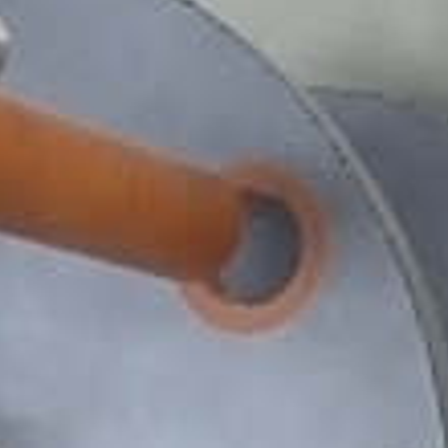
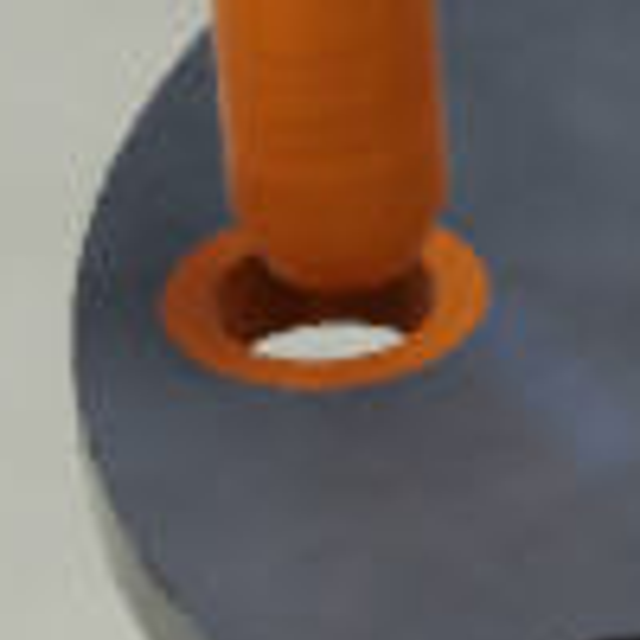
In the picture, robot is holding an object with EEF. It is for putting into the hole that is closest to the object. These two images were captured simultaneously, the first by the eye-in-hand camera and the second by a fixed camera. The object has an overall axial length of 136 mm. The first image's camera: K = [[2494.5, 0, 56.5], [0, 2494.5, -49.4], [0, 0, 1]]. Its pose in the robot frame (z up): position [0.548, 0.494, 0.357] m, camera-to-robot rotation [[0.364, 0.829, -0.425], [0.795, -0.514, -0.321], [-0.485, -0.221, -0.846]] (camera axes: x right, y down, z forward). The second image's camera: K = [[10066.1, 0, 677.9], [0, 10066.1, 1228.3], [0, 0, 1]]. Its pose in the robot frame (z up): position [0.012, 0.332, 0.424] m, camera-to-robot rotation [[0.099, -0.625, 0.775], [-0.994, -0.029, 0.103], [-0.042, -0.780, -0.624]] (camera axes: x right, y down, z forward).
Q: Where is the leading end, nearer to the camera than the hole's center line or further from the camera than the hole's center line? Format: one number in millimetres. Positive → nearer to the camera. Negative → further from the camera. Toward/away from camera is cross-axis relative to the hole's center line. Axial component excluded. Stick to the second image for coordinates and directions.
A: 3
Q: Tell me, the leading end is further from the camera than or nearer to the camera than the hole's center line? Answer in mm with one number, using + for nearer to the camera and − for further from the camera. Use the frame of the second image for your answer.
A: 3
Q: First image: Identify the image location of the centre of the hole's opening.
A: (247, 247)
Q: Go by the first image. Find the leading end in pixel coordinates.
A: (206, 229)
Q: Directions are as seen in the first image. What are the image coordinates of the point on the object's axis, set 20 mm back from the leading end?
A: (117, 201)
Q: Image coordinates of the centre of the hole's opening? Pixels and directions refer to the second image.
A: (325, 297)
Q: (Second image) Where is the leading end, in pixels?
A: (344, 248)
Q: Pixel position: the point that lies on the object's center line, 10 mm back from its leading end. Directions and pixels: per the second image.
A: (330, 93)
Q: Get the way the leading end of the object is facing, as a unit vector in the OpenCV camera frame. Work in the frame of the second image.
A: [0.05, 0.78, 0.63]
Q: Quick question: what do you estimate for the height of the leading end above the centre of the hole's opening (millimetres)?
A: 5
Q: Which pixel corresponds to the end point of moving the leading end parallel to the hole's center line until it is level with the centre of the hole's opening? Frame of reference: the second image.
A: (349, 321)
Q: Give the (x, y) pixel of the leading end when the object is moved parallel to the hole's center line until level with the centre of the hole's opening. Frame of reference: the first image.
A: (225, 235)
